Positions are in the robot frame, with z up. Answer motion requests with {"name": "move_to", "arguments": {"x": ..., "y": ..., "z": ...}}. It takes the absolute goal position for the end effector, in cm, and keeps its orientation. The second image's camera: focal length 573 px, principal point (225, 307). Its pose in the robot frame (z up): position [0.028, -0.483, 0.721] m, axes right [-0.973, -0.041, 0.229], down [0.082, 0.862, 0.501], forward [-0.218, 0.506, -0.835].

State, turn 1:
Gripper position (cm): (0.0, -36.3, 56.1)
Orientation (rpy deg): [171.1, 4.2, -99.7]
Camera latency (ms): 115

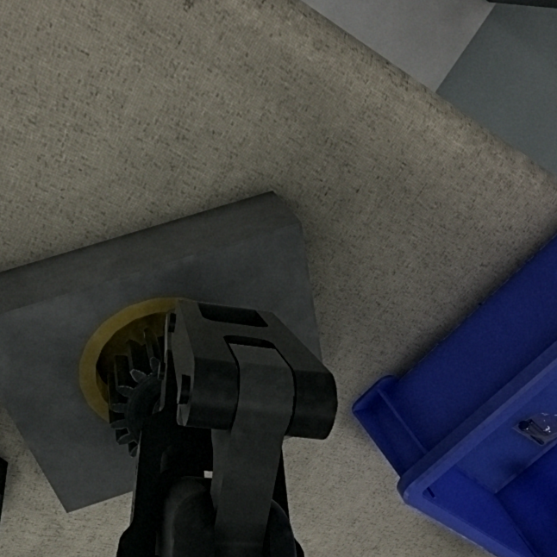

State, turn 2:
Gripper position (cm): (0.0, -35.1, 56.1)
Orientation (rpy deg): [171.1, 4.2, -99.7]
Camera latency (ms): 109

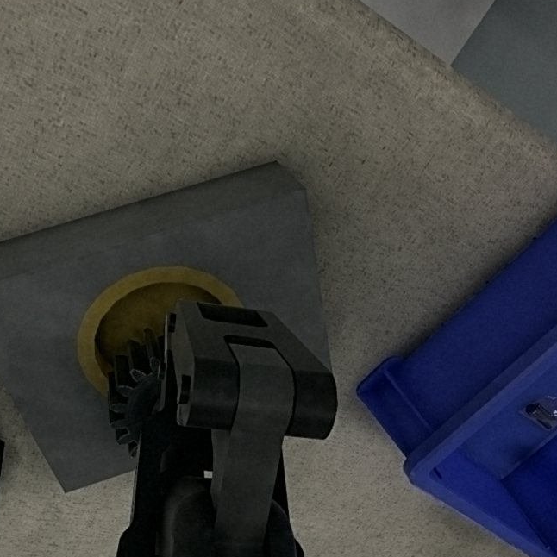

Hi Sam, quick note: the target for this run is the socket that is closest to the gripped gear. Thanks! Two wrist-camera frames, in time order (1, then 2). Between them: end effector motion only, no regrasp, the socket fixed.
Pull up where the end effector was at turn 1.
(0.0, -36.3, 56.1)
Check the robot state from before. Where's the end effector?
(0.0, -35.1, 56.1)
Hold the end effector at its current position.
{"name": "move_to", "arguments": {"x": 0.0, "y": -35.1, "z": 56.1}}
